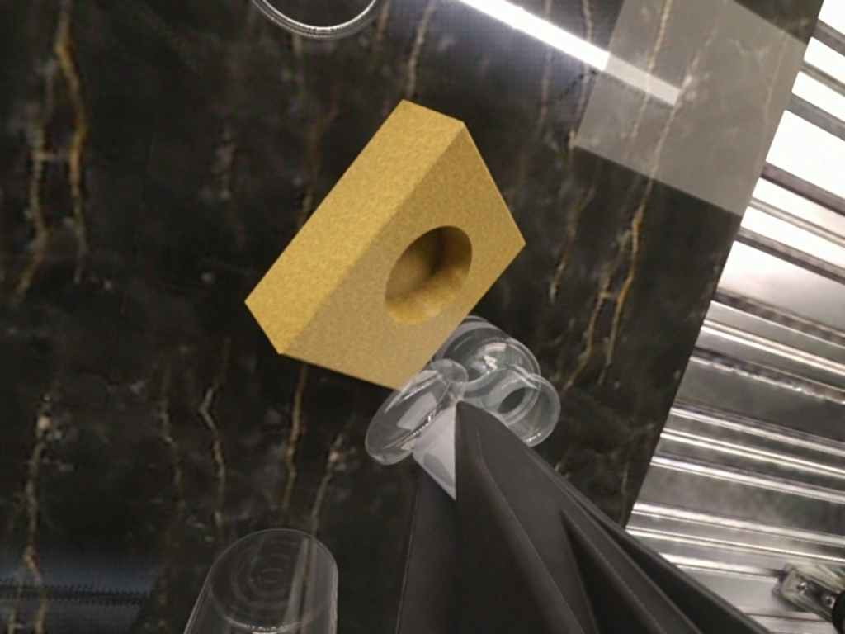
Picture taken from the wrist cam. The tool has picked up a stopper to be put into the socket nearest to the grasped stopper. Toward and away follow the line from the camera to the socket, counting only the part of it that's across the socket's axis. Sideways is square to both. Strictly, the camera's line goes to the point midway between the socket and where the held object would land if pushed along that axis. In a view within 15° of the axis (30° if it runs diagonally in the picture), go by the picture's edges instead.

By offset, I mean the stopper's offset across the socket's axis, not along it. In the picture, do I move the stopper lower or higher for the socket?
Move it higher in the picture.

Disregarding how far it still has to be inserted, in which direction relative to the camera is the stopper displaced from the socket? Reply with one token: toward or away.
toward

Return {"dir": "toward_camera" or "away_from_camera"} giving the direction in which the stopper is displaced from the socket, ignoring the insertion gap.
{"dir": "toward_camera"}

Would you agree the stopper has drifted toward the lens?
Yes

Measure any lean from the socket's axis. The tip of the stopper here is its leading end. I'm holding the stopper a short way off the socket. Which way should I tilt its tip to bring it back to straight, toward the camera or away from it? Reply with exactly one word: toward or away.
away
